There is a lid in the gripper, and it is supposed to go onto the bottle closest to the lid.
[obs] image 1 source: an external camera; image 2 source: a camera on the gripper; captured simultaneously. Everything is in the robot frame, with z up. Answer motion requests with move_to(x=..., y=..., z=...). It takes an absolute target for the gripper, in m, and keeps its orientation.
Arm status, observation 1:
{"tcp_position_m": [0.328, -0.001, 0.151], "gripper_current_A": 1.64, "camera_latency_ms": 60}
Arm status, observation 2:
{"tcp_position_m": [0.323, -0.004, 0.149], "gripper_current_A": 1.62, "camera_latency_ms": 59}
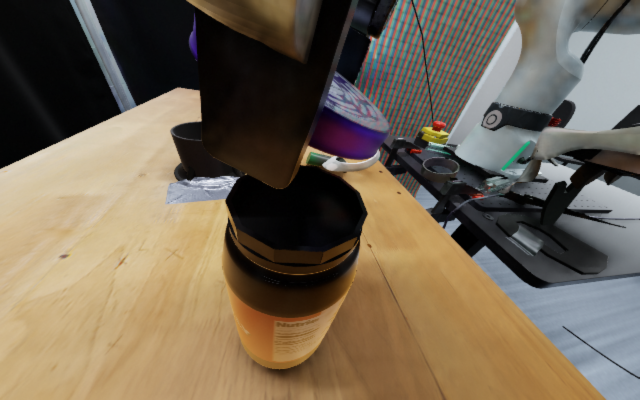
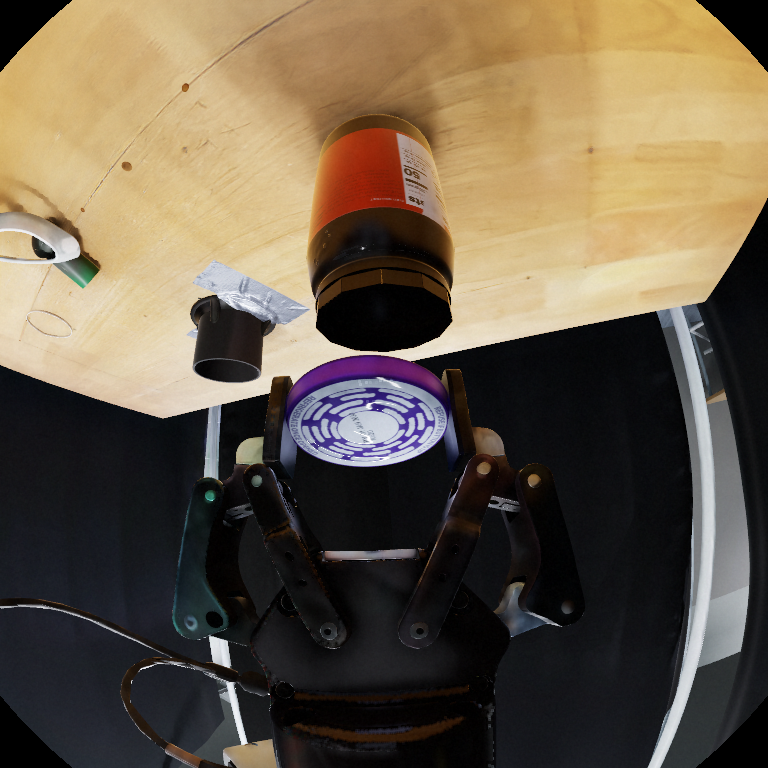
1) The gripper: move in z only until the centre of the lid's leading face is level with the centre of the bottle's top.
move_to(x=0.323, y=-0.004, z=0.112)
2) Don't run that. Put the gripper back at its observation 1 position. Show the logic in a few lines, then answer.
Now at [0.323, -0.004, 0.149]
Move by [0.005, 0.003, 0.002]
x: 0.323 + 0.005 = 0.328
y: -0.004 + 0.003 = -0.001
z: 0.149 + 0.002 = 0.151
Final answer: move_to(x=0.328, y=-0.001, z=0.151)
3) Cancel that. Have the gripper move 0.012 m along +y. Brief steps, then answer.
Now at [0.323, -0.004, 0.149]
Move by [0.000, 0.012, 0.000]
x: 0.323 + 0.000 = 0.323
y: -0.004 + 0.012 = 0.008
z: 0.149 + 0.000 = 0.149
Final answer: move_to(x=0.323, y=0.008, z=0.149)
